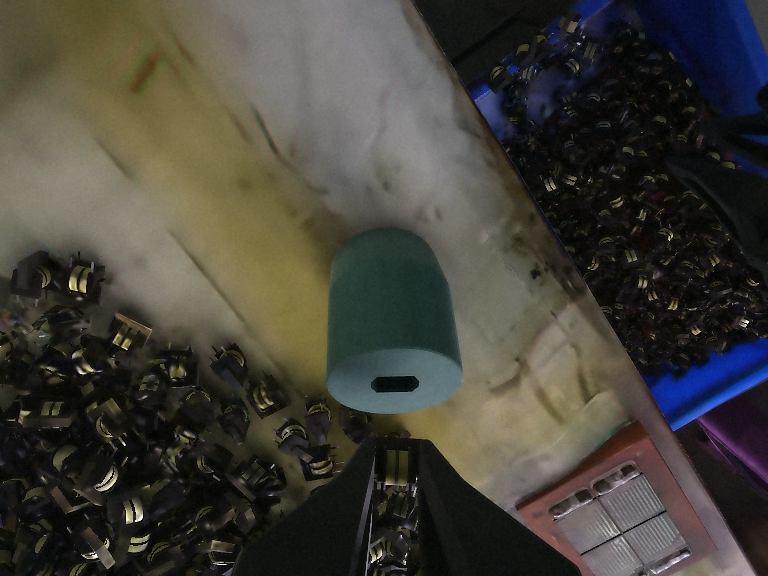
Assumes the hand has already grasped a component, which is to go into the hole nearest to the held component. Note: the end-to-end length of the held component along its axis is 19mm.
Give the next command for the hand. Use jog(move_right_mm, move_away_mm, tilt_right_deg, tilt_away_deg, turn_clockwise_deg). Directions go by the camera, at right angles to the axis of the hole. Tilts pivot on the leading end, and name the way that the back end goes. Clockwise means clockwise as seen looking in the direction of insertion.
jog(0.3, -5.4, 5, -4, 0)

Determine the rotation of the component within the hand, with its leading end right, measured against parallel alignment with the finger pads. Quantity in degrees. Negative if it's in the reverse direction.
0

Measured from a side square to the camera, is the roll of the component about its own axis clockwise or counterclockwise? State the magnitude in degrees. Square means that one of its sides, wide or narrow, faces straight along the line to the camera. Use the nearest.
2 deg clockwise

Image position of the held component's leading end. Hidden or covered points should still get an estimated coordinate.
(397, 439)

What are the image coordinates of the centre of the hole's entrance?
(395, 384)

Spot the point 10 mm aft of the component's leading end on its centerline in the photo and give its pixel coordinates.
(396, 471)

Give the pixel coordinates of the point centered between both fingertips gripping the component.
(396, 454)

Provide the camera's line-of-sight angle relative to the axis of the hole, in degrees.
62

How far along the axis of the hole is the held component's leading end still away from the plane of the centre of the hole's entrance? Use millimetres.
16.5 mm

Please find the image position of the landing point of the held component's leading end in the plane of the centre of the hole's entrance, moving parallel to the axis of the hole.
(394, 392)

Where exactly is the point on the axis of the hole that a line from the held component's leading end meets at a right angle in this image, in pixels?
(398, 432)
